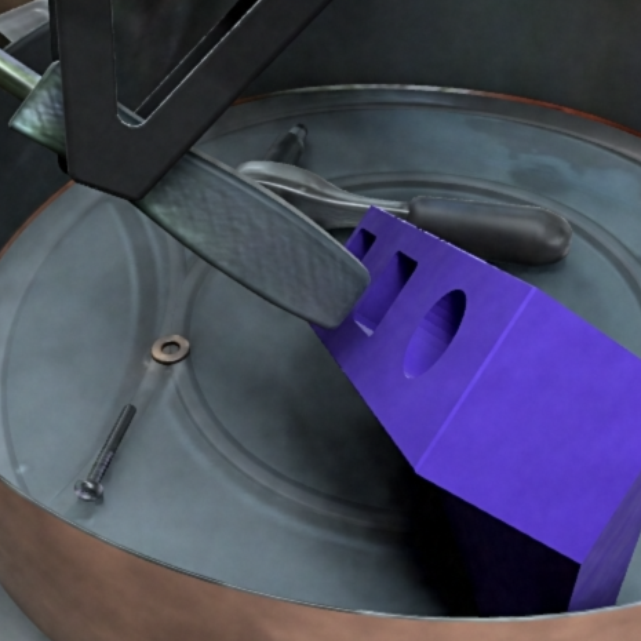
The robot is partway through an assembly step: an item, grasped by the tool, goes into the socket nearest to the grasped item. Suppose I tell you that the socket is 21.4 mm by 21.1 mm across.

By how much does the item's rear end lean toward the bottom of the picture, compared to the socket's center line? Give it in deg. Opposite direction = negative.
-2
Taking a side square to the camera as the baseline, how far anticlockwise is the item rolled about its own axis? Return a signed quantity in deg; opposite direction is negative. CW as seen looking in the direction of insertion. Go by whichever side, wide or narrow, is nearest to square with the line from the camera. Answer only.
-6
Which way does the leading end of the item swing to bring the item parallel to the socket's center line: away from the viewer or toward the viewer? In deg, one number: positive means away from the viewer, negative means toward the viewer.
0
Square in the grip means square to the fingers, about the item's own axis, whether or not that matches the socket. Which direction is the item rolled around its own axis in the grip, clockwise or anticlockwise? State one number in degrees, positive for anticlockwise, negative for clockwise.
-3
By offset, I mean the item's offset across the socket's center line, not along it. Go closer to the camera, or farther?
Farther.
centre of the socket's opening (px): [384, 291]
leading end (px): [352, 300]
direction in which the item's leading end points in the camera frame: [0.74, 0.54, 0.40]
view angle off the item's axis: 74 degrees
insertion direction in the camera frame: [0.76, 0.52, 0.40]
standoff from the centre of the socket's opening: 6.8 mm
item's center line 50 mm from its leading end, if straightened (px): [165, 184]
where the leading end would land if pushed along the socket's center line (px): [375, 314]
